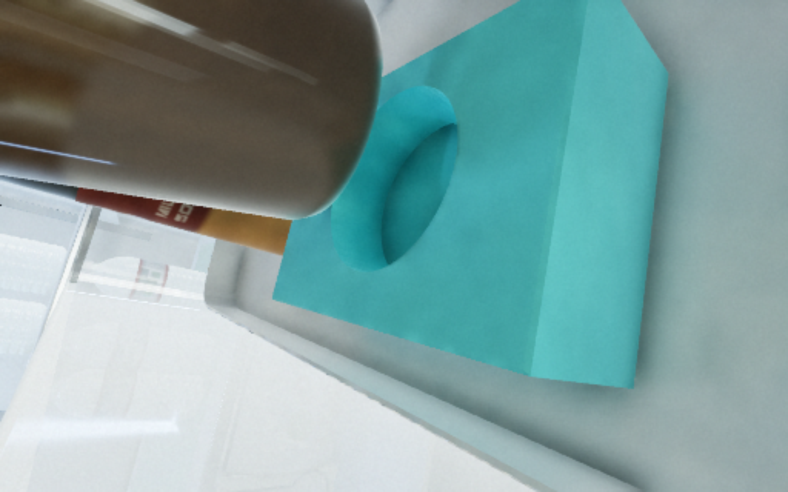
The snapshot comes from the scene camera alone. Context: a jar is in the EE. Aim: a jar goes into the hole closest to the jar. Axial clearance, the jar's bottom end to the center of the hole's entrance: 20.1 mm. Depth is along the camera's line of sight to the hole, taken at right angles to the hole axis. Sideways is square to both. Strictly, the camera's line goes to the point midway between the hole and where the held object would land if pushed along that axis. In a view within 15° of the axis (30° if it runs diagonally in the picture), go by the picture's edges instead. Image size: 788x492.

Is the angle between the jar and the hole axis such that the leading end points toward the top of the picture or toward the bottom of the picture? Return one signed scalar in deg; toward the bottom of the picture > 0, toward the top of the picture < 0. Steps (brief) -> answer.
Leading end at (328, 115)
30 mm back along its center line: (178, 63)
If it were straight, that would be at (185, 37)
The difference has a component of 26.6 px toward the bottom of the picture
At about 5.73 px/mm, that's 26.6 / 5.73 = 4.6 mm
Its tail end leans asin(4.6 / 30) = 9° that way, so its leading end points toward the top of the picture
So: -9

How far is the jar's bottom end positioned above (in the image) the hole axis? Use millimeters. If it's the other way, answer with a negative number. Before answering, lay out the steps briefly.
Leading end at (328, 115), hole at (383, 177)
Gap along the axis ≈ 20.1 mm
Pushed straight in, it lands at (396, 151)
Its miss has a component of 29.2 px toward the top of the picture
Scale that way ≈ 3.96 px/mm
Offset = 29.2 / 3.96 = 7.4 mm
So: 7.4

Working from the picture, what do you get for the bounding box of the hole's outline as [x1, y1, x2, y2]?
[331, 86, 457, 272]

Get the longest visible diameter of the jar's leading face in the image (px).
217 px

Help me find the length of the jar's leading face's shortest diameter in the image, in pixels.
88 px

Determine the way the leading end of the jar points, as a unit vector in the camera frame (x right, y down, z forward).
[0.80, 0.11, 0.59]

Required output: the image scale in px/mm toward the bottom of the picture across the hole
3.9

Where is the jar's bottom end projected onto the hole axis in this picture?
(315, 145)
